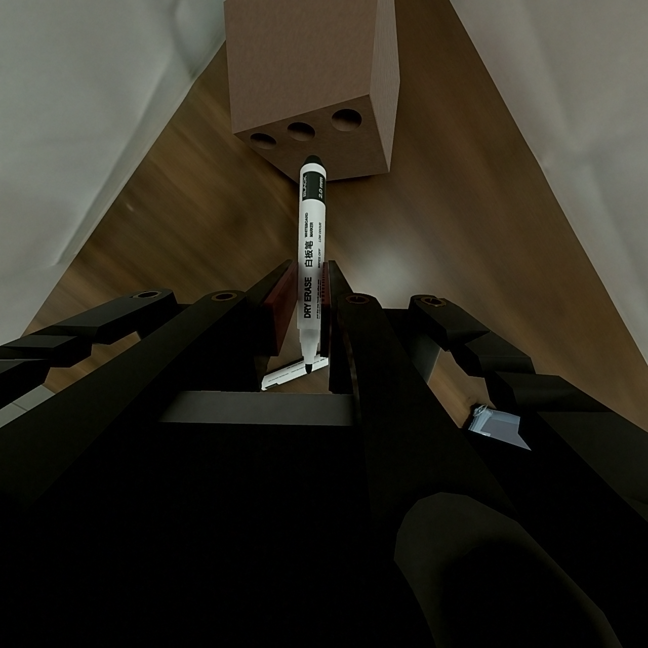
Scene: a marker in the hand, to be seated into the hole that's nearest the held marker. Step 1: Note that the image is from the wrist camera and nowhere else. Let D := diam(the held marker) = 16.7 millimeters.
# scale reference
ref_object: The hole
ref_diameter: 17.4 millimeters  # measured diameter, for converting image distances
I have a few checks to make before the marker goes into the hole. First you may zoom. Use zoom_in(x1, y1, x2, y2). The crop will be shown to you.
zoom_in(240, 120, 430, 310)
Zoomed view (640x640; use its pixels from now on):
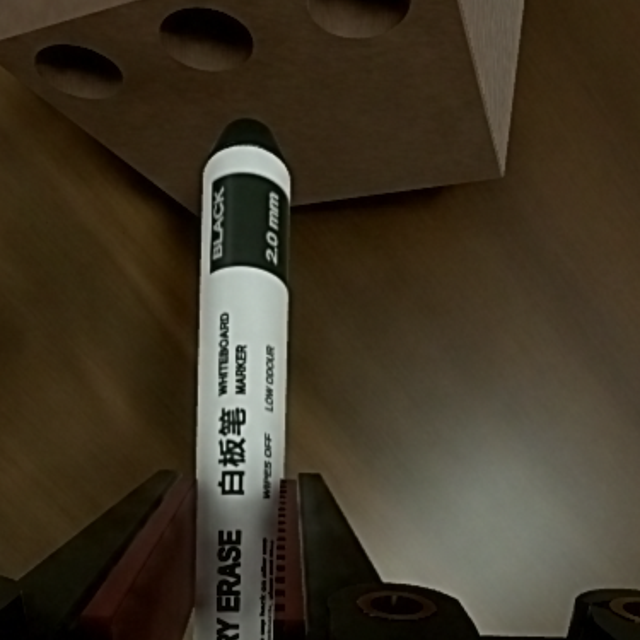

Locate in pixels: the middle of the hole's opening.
[206, 41]

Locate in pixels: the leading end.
[247, 139]

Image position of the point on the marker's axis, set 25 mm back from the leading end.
[244, 269]

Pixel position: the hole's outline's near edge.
[205, 8]

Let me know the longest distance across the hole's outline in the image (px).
96 px

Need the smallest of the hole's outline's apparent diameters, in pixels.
61 px

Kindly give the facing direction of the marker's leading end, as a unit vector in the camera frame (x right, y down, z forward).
[0.02, -1.00, 0.00]

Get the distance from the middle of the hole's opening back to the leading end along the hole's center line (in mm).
14.8 mm

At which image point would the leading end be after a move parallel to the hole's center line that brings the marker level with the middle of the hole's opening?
[250, 45]

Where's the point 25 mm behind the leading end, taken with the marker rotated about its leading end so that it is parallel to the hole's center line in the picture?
[243, 286]

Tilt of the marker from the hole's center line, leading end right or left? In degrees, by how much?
Right, 0.2 degrees

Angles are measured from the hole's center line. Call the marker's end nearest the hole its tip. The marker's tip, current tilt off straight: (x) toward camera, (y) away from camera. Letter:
y

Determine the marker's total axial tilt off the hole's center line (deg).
16.1 degrees
